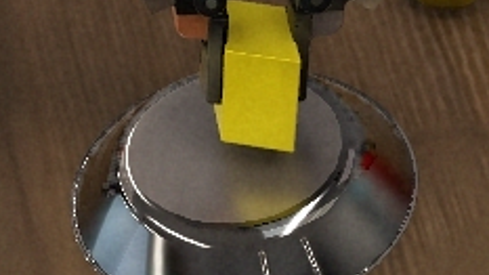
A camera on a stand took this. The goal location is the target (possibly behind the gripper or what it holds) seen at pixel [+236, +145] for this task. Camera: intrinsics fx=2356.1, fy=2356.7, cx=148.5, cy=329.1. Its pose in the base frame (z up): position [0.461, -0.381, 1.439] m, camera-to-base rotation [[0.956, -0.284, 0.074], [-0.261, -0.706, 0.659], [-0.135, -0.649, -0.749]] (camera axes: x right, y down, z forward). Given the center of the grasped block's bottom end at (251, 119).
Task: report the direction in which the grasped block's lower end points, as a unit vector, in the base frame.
[-0.20, -0.14, -0.97]
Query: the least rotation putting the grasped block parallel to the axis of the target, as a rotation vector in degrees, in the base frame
[8, -12, 0]
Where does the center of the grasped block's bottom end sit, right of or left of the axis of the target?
right
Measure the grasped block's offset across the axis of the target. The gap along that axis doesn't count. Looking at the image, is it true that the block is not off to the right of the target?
No
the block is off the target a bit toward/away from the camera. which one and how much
away, 2.5 mm
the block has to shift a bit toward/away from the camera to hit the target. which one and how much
toward, 2.5 mm
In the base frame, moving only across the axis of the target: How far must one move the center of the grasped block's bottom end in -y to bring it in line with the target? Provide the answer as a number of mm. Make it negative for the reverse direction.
1.1
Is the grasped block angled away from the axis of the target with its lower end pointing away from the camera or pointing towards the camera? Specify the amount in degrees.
10 deg towards
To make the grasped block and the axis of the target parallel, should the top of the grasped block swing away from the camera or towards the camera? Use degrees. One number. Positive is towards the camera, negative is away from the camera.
10
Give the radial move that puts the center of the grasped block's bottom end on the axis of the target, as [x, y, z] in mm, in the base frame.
[-7.3, -1.1, 0.0]
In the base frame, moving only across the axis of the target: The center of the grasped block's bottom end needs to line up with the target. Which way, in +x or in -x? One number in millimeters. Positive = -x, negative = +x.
7.3
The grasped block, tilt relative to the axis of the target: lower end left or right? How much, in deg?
10 deg left
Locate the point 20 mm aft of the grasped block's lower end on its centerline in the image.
(253, 74)
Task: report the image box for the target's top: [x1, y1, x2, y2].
[120, 64, 353, 232]
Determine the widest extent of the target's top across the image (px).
237
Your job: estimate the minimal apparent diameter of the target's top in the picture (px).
164
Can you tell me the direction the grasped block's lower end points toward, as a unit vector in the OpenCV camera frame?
[-0.03, 0.79, 0.62]
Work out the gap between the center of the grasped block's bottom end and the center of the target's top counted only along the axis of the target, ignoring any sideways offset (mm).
10.3
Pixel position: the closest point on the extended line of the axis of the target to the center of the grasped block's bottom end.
(233, 126)
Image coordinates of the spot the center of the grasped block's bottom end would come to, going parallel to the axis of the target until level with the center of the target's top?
(253, 138)
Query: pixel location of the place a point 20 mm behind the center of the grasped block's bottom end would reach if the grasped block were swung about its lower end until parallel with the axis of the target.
(245, 81)
